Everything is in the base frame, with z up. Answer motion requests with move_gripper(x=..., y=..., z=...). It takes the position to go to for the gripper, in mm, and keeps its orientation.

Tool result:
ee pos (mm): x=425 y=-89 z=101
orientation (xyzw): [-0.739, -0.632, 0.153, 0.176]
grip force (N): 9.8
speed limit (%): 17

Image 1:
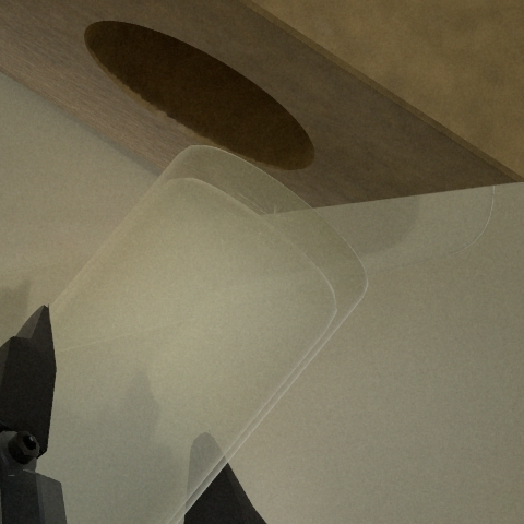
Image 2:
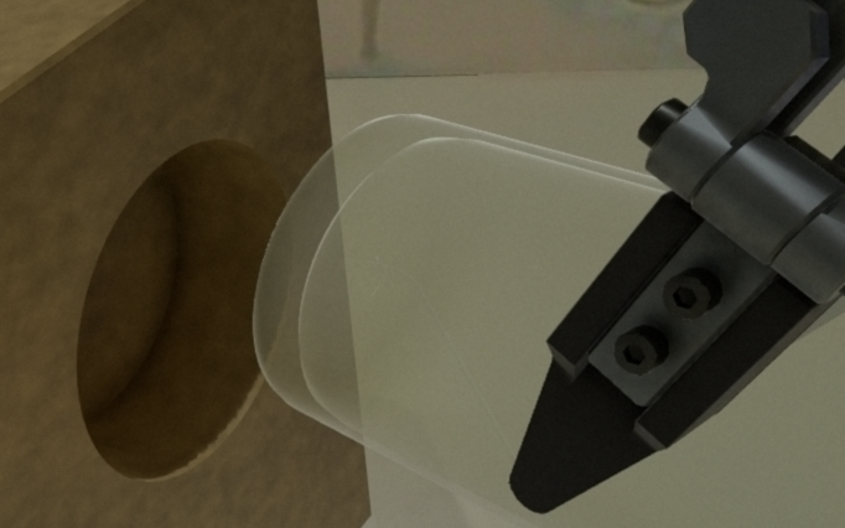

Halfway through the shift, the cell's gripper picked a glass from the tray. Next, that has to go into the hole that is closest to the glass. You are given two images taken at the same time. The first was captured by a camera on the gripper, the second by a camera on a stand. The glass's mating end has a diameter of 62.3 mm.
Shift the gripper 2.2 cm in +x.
move_gripper(x=447, y=-89, z=101)

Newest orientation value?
[-0.739, -0.632, 0.153, 0.176]
